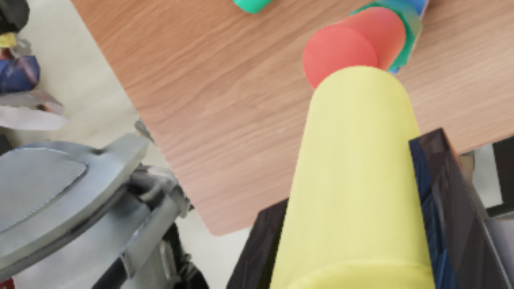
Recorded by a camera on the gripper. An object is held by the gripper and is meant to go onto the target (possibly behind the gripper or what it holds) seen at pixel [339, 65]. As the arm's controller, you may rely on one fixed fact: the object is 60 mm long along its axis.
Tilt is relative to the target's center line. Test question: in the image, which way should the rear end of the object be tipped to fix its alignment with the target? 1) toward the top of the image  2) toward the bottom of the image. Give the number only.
1
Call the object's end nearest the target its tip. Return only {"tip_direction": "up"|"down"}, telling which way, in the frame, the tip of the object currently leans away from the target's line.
{"tip_direction": "up"}
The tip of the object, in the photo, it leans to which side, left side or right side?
left
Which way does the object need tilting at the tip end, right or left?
Right
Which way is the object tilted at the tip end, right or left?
Left
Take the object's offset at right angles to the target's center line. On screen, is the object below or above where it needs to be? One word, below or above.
below
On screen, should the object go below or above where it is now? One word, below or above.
above
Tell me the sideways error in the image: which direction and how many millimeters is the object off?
Right, 14.7 mm
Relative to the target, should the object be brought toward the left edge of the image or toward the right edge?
It should be brought toward the left edge.
